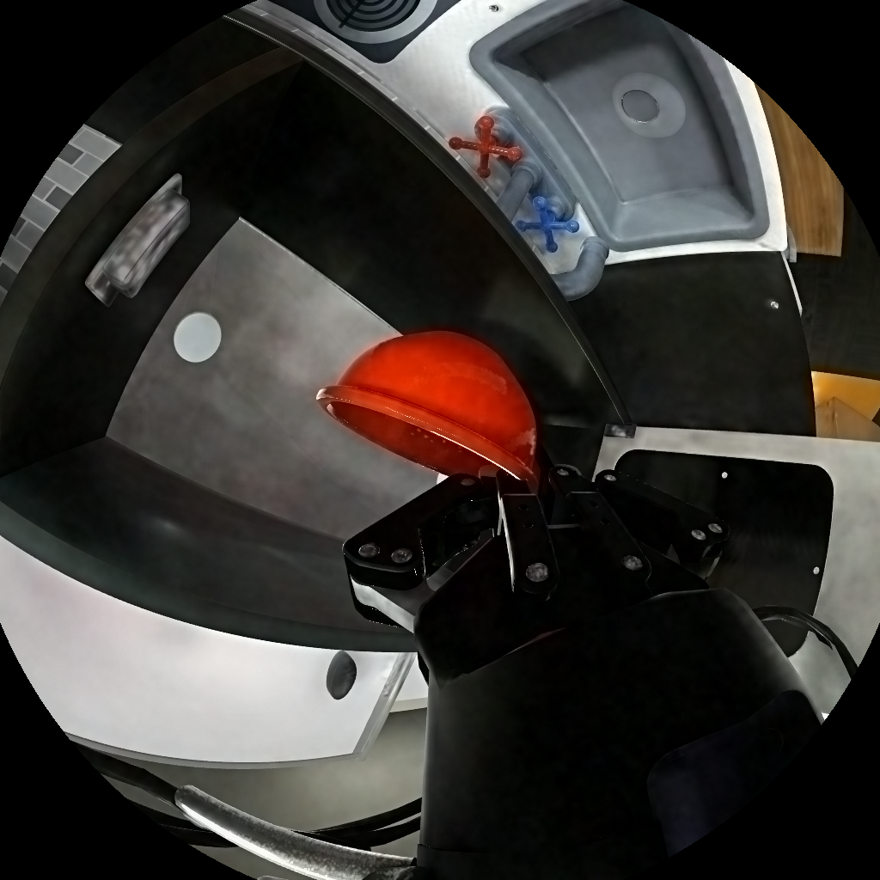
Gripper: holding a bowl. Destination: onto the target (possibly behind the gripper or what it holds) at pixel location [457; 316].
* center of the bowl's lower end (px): (463, 358)
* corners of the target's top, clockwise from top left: (305, 61), (628, 432), (505, 420), (239, 216)
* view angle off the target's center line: 58°
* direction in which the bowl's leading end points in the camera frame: [0.39, -0.90, 0.20]
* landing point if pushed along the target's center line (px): (483, 313)
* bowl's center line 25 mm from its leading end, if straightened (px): (444, 401)
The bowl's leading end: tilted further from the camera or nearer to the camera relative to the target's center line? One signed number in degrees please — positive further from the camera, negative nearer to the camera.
0
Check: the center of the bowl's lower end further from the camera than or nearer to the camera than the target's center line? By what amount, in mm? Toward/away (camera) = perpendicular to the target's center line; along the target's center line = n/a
nearer, 15 mm
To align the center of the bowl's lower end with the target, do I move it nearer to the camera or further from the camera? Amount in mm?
further, 15 mm
